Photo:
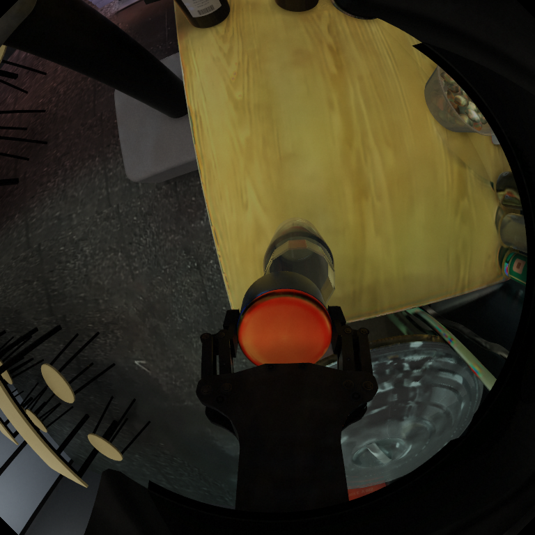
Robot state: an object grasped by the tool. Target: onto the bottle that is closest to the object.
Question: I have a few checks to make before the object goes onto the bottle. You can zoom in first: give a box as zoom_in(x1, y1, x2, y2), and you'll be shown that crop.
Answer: zoom_in(190, 230, 380, 420)
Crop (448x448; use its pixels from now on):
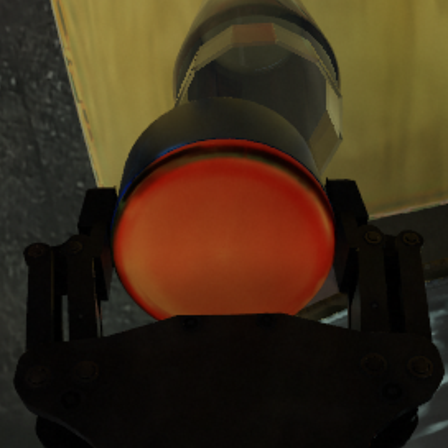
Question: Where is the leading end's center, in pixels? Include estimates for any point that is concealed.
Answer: (219, 189)
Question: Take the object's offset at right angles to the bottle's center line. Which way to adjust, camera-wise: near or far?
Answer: Near.
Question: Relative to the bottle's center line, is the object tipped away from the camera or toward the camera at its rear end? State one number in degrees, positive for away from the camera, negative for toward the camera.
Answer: -2
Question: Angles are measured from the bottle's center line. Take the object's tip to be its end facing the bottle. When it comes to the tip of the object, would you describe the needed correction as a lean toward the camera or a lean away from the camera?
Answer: Toward
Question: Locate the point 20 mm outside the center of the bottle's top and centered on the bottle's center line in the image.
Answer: (260, 146)
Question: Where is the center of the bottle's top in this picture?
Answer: (259, 123)
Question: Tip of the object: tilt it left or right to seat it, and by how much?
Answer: Right by 4°
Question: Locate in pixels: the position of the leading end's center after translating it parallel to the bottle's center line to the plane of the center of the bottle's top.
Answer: (220, 177)
